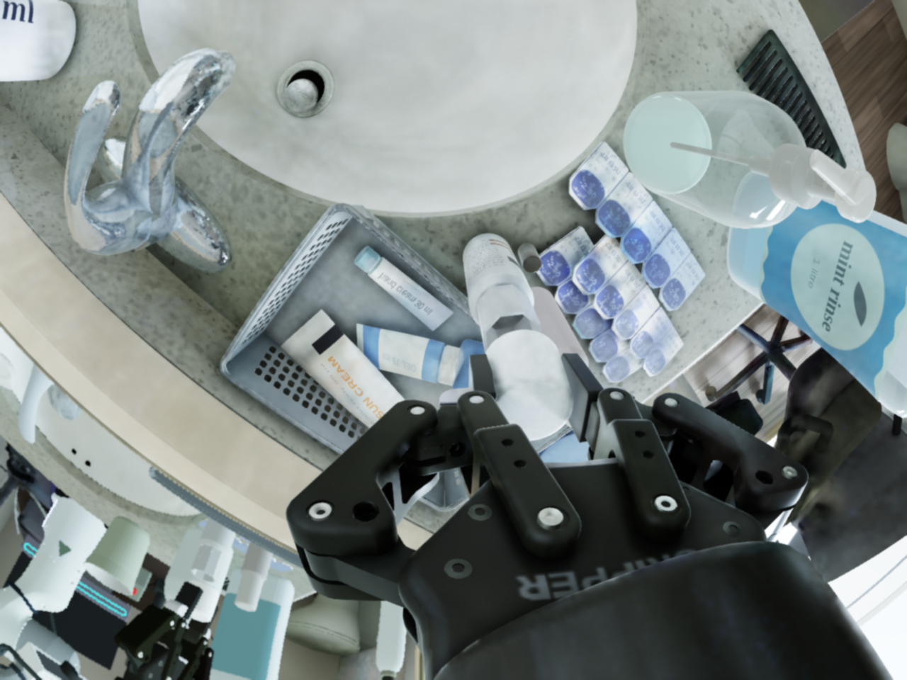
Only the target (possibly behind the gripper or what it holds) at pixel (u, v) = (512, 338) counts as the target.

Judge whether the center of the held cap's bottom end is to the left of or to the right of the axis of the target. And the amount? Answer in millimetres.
0 mm
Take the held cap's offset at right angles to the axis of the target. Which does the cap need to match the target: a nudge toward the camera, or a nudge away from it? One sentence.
It needs a nudge toward the camera.
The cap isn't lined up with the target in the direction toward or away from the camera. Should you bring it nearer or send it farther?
Nearer
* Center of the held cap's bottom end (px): x=520, y=361
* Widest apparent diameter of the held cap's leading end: 76 px
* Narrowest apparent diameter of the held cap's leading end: 62 px
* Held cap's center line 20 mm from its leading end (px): x=527, y=389
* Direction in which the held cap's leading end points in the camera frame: [0.00, -0.51, 0.86]
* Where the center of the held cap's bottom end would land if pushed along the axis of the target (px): x=516, y=347
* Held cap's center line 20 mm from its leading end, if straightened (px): x=529, y=388
